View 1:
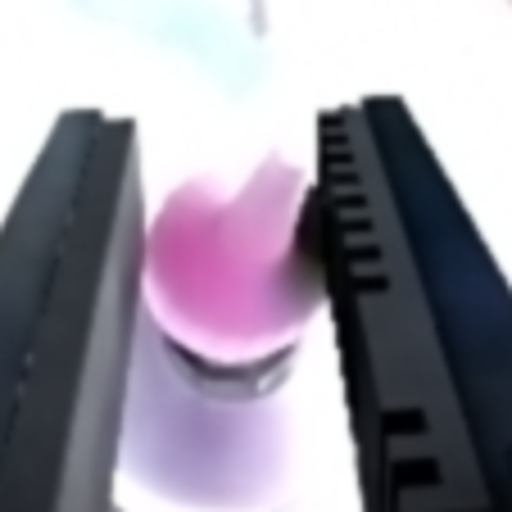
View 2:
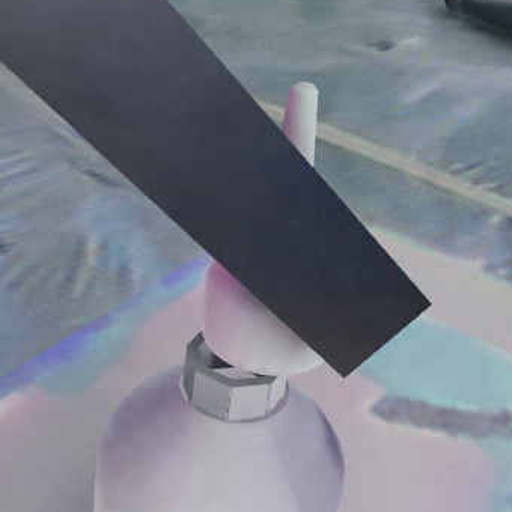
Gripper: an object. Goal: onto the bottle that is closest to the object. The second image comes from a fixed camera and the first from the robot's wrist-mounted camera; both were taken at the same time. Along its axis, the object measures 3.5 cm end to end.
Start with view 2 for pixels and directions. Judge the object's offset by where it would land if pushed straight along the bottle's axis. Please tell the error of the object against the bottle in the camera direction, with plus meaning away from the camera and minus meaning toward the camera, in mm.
+1.6 mm

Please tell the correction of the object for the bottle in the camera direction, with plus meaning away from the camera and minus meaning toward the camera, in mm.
-1.6 mm

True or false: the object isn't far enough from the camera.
False

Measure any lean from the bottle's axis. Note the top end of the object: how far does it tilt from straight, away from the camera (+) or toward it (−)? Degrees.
-6°

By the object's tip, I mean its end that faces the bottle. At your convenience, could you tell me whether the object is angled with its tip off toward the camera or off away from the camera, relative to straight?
Away

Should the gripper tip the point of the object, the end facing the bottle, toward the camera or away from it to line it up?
Toward the camera

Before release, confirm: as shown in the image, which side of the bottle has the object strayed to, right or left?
Right

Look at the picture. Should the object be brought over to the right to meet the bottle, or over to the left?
left

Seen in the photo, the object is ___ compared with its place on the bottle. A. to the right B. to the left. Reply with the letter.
A
